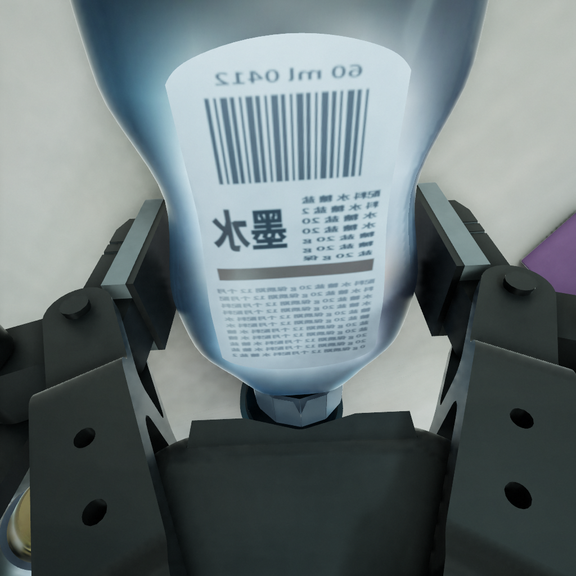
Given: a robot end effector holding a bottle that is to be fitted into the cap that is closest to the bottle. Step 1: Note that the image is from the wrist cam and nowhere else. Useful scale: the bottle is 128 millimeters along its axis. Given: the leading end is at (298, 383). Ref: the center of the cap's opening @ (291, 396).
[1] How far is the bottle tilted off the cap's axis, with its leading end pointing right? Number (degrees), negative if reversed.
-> 5

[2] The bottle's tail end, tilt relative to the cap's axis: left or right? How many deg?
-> left, 5°

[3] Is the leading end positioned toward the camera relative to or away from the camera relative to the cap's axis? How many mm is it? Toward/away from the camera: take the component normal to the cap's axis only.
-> away, 3.5 mm

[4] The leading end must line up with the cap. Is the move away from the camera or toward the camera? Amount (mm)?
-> toward, 3.5 mm

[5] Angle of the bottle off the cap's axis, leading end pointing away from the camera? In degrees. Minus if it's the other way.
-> 6

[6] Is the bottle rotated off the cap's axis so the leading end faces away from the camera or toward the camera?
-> away

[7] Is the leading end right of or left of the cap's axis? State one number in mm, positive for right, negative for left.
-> 2.0

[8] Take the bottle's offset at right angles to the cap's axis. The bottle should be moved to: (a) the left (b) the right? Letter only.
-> a

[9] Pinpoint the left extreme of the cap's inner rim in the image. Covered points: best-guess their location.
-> (247, 390)

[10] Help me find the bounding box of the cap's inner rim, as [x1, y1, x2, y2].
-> [246, 362, 335, 437]

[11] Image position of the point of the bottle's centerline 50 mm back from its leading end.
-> (293, 287)

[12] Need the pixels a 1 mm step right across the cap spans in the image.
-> 2.6

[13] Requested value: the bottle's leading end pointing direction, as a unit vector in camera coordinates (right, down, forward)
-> [0.04, 0.74, 0.67]

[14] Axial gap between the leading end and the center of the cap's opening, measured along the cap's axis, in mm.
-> 3.8 mm

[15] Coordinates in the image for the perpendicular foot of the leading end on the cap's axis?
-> (292, 390)

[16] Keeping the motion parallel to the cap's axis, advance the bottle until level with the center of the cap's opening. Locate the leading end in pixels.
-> (297, 389)

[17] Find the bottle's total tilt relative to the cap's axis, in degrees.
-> 8°
